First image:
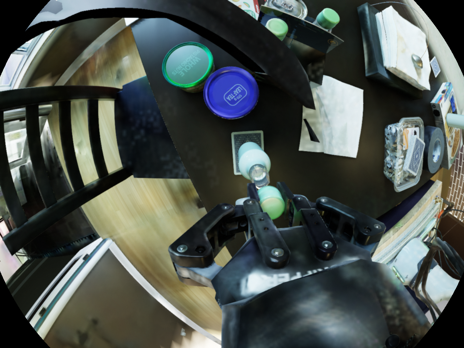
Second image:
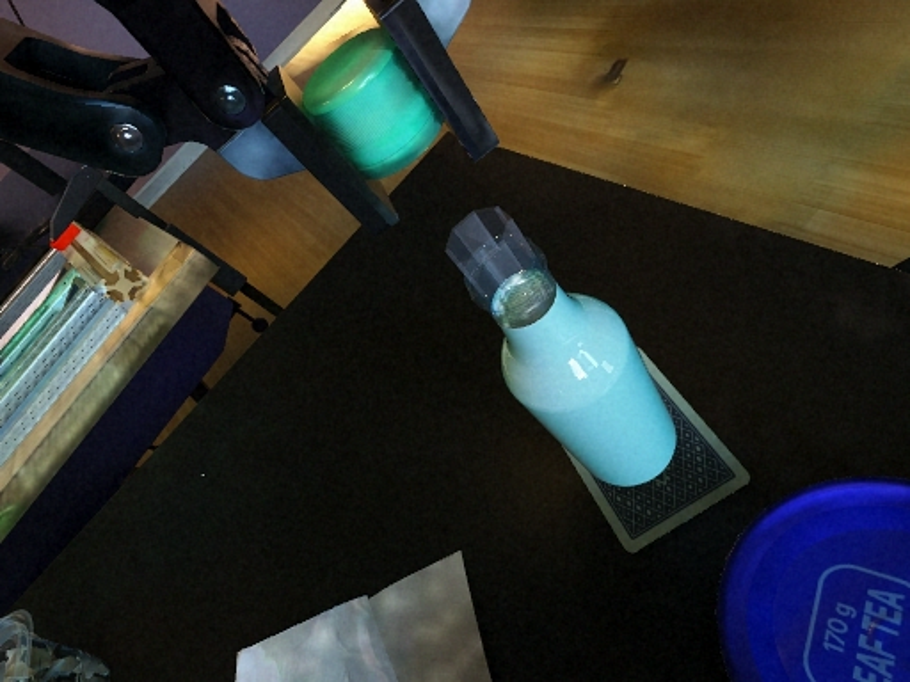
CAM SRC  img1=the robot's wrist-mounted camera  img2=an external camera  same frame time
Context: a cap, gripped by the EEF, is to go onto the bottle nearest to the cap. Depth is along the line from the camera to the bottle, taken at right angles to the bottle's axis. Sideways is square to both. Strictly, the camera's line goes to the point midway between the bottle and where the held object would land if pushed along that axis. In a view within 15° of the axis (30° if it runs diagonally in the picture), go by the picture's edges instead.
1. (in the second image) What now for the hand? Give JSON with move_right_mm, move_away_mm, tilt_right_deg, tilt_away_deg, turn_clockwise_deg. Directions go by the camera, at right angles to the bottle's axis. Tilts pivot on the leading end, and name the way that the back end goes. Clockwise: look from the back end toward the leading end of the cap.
{"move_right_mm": 1.7, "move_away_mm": -6.0, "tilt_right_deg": 0, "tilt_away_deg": -1, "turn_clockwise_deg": 0}
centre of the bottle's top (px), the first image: x=261, y=180
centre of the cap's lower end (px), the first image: x=267, y=197
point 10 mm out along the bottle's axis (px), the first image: x=262, y=183
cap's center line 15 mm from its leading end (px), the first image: x=270, y=205
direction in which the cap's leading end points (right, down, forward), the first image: [0.02, -0.32, 0.95]
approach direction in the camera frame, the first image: [0.02, -0.30, 0.95]
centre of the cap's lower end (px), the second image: x=399, y=139
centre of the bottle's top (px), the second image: x=477, y=235
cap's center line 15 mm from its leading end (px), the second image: x=359, y=86
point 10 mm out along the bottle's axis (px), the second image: x=459, y=210
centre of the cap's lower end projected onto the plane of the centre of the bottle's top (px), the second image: x=464, y=228
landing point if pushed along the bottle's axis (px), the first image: x=262, y=185
